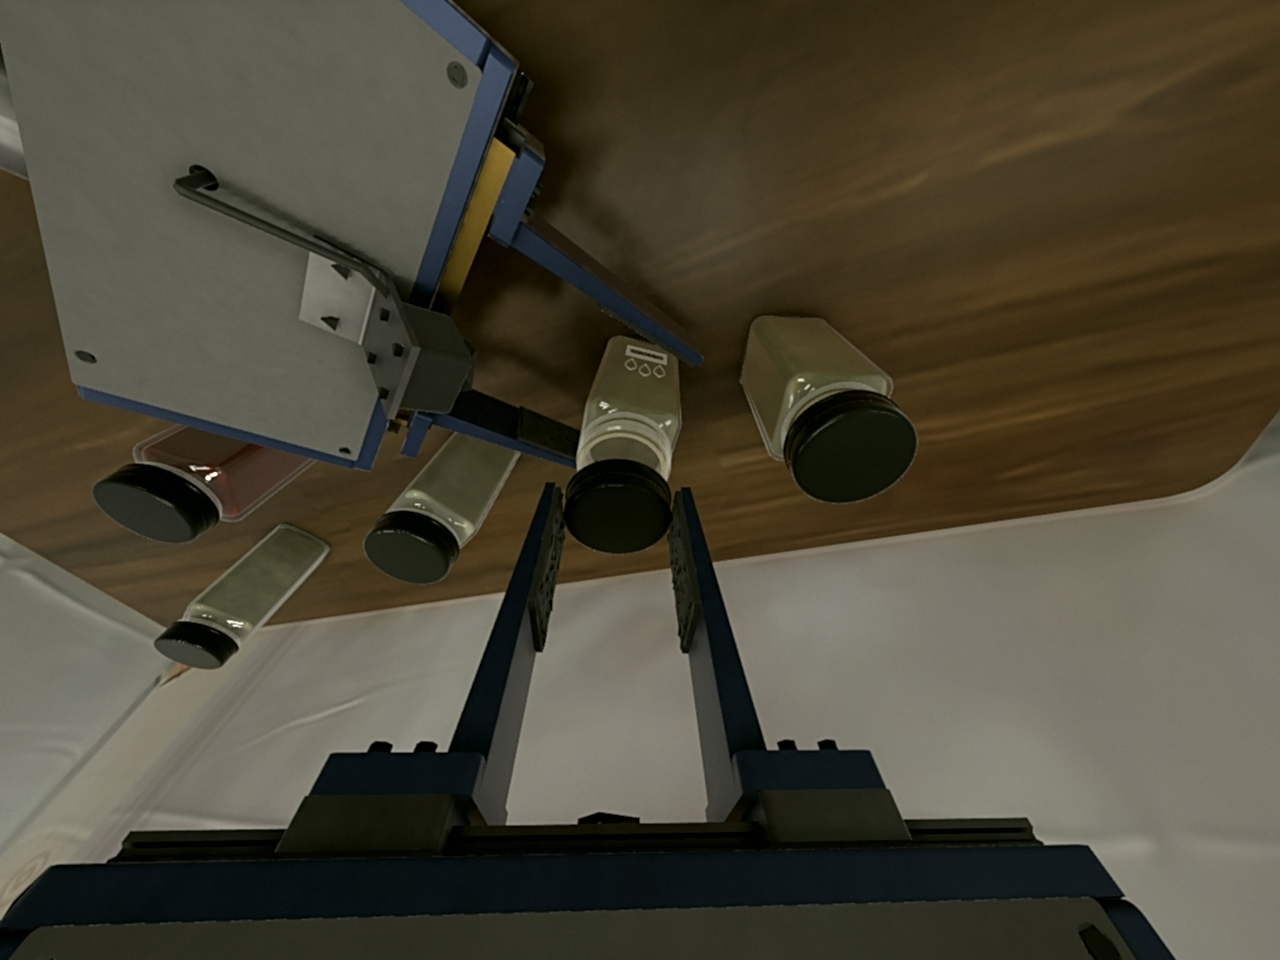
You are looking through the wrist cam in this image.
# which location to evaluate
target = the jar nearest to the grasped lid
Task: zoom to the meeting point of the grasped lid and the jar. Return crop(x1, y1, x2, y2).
crop(550, 410, 740, 600)
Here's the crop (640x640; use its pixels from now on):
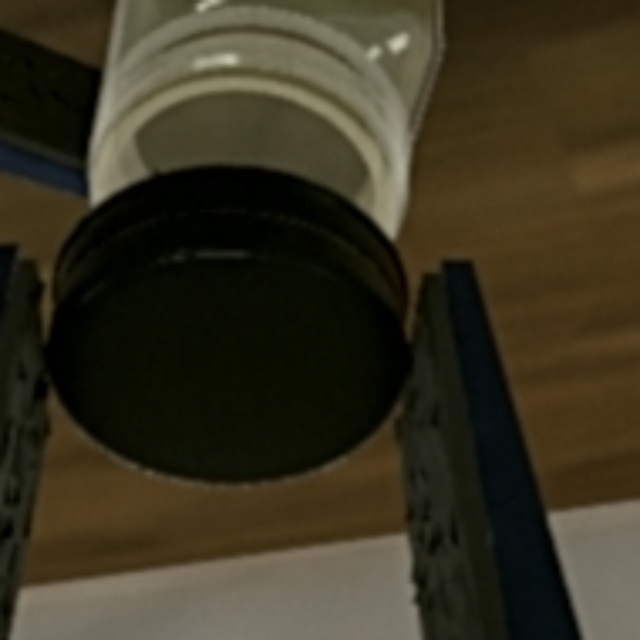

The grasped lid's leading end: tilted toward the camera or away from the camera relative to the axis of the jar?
toward

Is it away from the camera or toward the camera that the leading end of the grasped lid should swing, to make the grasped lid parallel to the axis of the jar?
away

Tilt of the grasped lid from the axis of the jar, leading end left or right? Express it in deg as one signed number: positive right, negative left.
-4

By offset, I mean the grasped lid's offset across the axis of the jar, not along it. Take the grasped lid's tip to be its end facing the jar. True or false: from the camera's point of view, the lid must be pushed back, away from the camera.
False
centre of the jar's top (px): [243, 209]
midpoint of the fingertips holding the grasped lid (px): [228, 347]
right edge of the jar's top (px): [396, 233]
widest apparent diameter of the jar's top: 309 px
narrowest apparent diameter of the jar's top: 249 px
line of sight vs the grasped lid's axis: 45 degrees
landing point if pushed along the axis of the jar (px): [235, 269]
